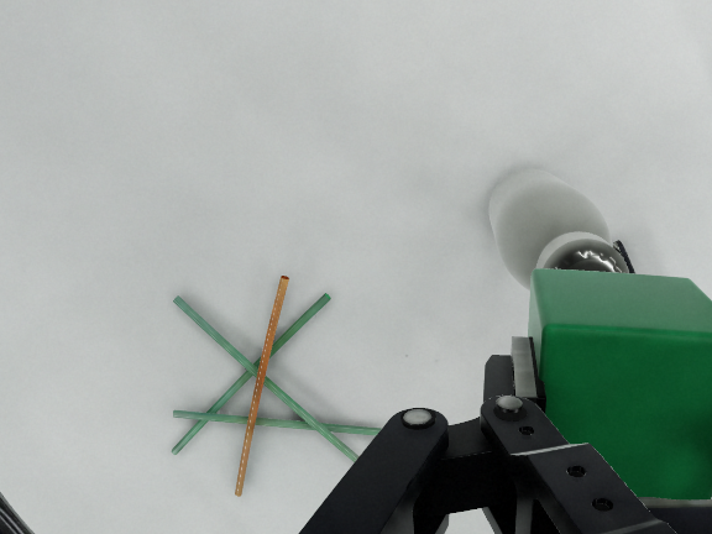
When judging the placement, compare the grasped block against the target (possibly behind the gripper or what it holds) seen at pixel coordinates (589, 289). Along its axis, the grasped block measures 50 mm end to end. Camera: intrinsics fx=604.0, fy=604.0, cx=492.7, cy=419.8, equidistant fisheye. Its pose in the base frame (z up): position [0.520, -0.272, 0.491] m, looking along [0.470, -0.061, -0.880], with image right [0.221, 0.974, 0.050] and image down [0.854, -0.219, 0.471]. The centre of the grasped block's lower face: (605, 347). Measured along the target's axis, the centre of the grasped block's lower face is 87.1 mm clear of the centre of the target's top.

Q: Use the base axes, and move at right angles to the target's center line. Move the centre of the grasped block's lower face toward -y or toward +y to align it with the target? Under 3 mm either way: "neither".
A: +y
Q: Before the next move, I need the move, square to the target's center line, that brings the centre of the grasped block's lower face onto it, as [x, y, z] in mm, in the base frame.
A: [8.4, 11.3, 0.0]
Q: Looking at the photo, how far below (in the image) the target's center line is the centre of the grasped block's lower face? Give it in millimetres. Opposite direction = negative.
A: -5.6
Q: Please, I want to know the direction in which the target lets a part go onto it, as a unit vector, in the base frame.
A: [0.00, 0.00, -1.00]
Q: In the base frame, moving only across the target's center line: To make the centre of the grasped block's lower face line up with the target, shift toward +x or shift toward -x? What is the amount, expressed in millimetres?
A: 8.4 mm +x
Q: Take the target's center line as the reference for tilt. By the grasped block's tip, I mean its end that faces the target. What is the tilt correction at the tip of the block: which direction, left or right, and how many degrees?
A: Left, 3°
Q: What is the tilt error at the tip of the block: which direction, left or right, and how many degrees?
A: Right, 3°
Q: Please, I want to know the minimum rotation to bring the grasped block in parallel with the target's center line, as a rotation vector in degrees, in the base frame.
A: [-3, -1, 0]
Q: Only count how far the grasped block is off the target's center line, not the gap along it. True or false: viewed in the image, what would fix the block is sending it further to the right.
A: True
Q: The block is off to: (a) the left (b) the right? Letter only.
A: a
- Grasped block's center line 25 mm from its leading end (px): (619, 383)
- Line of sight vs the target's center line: 20 deg
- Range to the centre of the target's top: 27.5 cm
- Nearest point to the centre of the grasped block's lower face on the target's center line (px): (642, 364)
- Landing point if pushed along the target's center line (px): (561, 276)
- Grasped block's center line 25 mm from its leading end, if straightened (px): (624, 380)
